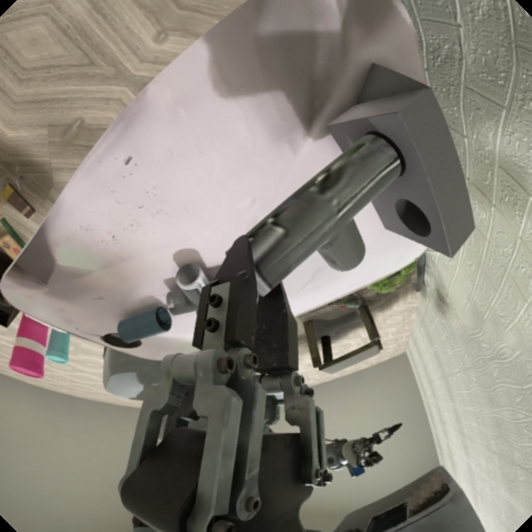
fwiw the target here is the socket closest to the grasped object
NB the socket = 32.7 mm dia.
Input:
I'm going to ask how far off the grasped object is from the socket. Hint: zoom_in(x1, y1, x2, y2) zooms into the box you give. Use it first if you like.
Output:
zoom_in(210, 90, 430, 310)
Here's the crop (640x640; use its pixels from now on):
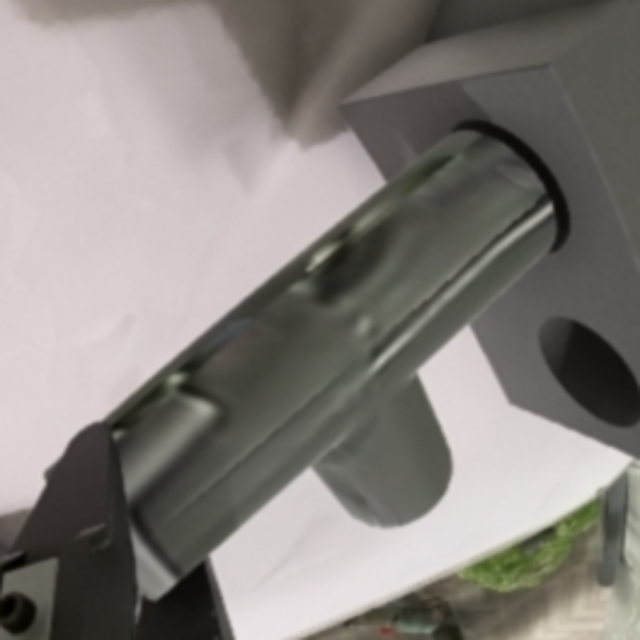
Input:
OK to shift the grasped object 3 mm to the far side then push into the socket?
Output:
No. That move goes the wrong way. Move the grasped object 3 mm to the near side. Then push it straight in.
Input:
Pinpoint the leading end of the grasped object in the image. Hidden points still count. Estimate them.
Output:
(497, 193)
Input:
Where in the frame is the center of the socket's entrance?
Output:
(505, 188)
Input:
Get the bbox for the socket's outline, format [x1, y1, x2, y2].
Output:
[446, 119, 570, 253]
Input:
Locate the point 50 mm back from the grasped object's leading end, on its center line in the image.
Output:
(328, 337)
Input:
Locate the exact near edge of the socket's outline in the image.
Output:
(540, 158)
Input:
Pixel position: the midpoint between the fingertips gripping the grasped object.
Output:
(140, 472)
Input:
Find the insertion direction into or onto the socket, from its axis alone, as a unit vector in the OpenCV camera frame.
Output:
[0.75, -0.66, -0.06]
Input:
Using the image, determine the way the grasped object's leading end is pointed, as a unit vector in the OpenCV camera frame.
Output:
[0.75, -0.66, -0.03]
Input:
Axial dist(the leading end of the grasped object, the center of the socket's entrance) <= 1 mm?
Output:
Yes
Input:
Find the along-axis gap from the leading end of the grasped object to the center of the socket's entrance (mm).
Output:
0 mm
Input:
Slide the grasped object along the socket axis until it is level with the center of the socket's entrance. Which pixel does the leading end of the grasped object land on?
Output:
(498, 192)
